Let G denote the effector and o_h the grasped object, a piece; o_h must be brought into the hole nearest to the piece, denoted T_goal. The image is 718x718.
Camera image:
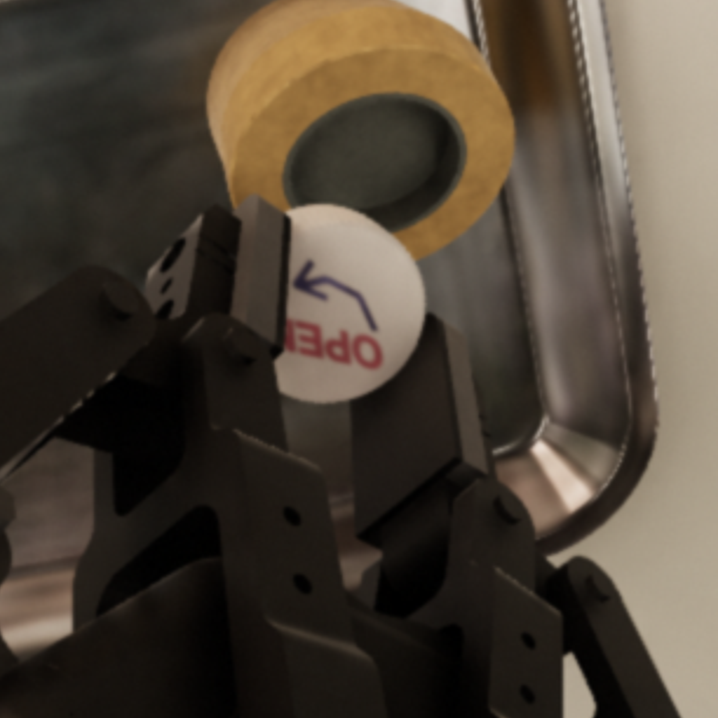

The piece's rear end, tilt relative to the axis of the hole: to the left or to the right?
Right

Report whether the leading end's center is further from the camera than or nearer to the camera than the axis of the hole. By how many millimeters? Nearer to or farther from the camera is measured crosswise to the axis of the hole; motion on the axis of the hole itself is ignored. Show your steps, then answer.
Leading end at [314, 295], hole at [375, 169]
Gap along the axis ≈ 34.3 mm
Pushed straight in, it lands at [280, 169]
Its miss has a component of 29.0 px nearer to the camera
Scale that way ≈ 3.92 px/mm
Offset = 29.0 / 3.92 = 7.4 mm
Final answer: 7.4 mm nearer

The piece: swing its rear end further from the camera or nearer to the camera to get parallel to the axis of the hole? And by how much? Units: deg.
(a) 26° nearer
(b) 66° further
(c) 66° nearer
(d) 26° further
d

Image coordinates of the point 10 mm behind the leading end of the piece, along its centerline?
[331, 312]

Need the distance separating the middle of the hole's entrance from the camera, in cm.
24.0 cm
